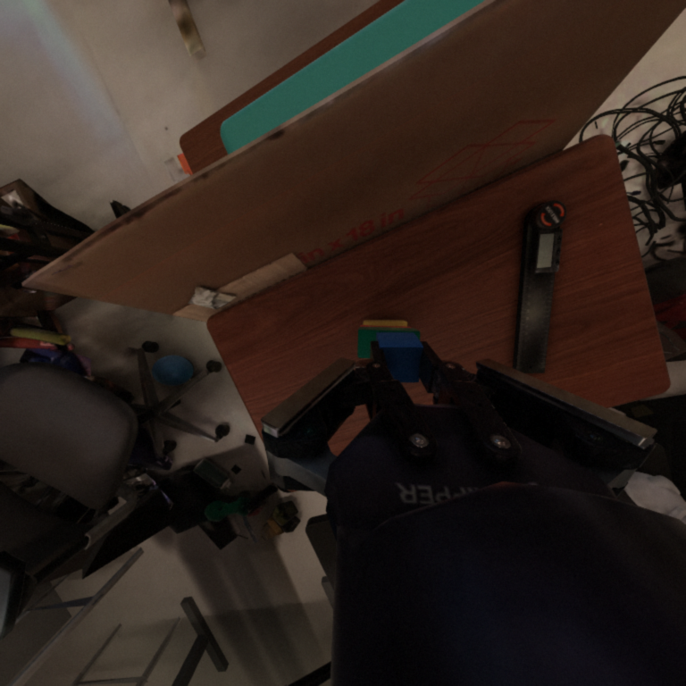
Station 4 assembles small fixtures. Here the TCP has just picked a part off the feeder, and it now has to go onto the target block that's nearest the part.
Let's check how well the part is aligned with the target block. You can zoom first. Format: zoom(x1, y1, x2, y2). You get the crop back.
zoom(340, 270, 460, 390)
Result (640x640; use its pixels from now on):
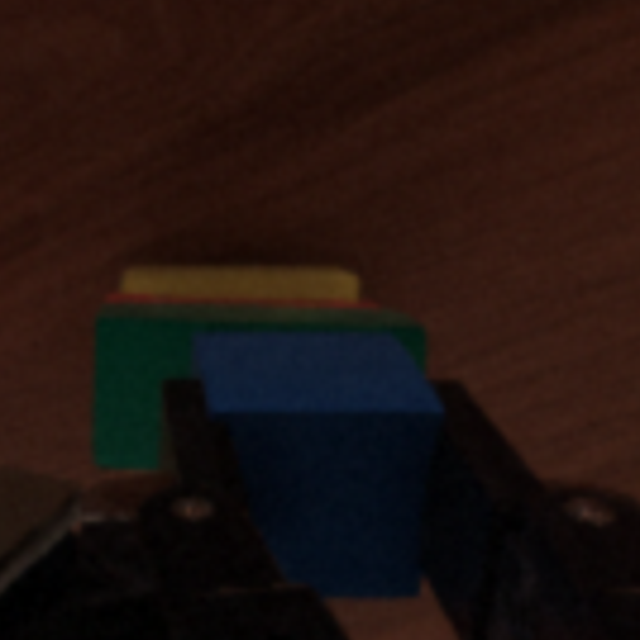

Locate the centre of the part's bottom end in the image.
[285, 417]

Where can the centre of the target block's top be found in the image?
[255, 399]

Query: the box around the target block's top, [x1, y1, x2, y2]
[90, 316, 431, 483]

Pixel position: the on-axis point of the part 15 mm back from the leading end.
[302, 461]

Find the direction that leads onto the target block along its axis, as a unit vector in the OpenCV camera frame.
[0.12, -0.17, 0.98]

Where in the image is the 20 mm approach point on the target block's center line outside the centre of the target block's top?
[265, 421]

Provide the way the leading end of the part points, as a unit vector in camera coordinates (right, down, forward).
[0.05, -0.40, 0.91]

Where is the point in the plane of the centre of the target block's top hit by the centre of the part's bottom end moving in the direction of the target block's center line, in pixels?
[267, 383]

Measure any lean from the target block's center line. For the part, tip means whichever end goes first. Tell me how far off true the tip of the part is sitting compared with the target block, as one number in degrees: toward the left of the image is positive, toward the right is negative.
4°

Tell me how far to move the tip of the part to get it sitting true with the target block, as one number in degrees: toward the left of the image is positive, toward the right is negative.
-4°

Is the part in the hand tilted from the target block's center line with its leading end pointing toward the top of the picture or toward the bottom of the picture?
Up

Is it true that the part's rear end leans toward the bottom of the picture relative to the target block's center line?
Yes

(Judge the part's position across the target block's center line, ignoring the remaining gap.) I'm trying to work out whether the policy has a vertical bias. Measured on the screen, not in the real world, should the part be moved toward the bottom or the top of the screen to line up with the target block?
Bottom

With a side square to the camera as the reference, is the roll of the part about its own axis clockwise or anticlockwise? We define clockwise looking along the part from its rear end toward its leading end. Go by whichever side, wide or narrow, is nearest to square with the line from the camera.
Clockwise

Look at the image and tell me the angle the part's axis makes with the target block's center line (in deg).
14
